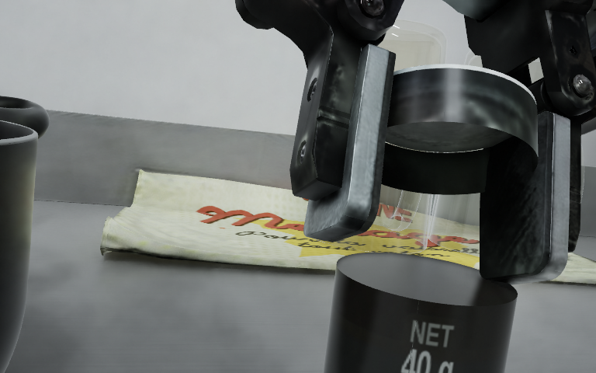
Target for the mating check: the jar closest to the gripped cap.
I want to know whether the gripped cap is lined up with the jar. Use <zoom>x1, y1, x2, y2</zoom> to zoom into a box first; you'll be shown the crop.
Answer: <zoom>226, 3, 596, 373</zoom>
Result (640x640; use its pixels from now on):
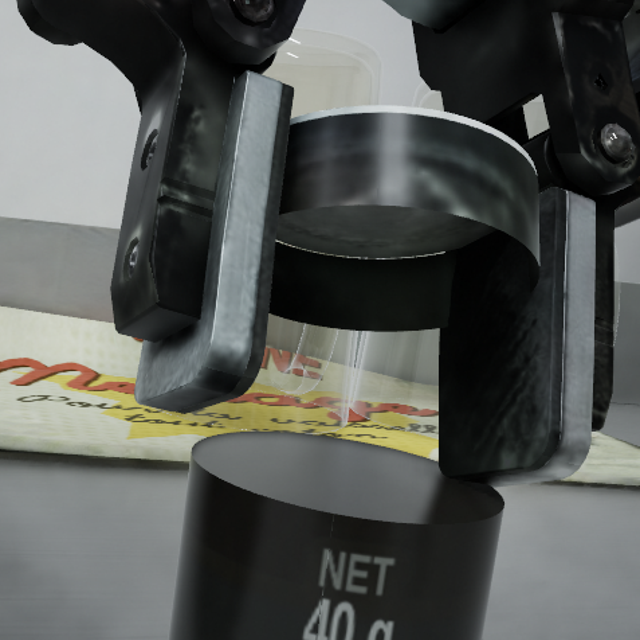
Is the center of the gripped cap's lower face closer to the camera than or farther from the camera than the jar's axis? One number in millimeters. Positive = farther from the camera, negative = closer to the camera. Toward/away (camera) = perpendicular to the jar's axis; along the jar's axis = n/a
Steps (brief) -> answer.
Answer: Lower end at (369, 277), jar at (342, 470)
Gap along the axis ≈ 25.7 mm
Pushed straight on, it lands at (341, 470)
Its miss has a component of 0.1 px farther from the camera
Scale that way ≈ 1.85 px/mm
Offset = 0.1 / 1.85 = 0.1 mm
=> 0.1
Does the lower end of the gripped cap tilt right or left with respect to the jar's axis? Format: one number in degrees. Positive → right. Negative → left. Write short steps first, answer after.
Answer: Lower end at (369, 277)
10 mm back along its center line: (372, 207)
If it were straight, that would be at (380, 199)
The difference has a component of 6.9 px left
At about 7.91 px/mm, that's 6.9 / 7.91 = 0.9 mm
Its top leans asin(0.9 / 10) = 5° that way, so its lower end points right
=> 5
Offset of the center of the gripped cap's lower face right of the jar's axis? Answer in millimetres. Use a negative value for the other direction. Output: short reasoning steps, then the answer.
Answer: Lower end at (369, 277), jar at (342, 470)
Gap along the axis ≈ 25.7 mm
Pushed straight on, it lands at (341, 470)
Its miss has a component of 1.3 px left
Scale that way ≈ 7.79 px/mm
Offset = 1.3 / 7.79 = 0.2 mm
=> -0.2
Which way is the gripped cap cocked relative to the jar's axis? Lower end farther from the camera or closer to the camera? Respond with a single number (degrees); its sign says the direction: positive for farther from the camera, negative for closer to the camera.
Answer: -26
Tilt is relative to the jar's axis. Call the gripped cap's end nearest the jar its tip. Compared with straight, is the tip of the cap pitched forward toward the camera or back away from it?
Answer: The tip is pitched forward toward the camera.
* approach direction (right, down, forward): [-0.11, 0.99, 0.12]
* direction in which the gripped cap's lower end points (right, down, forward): [-0.13, 0.93, -0.34]
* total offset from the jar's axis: 0.2 mm
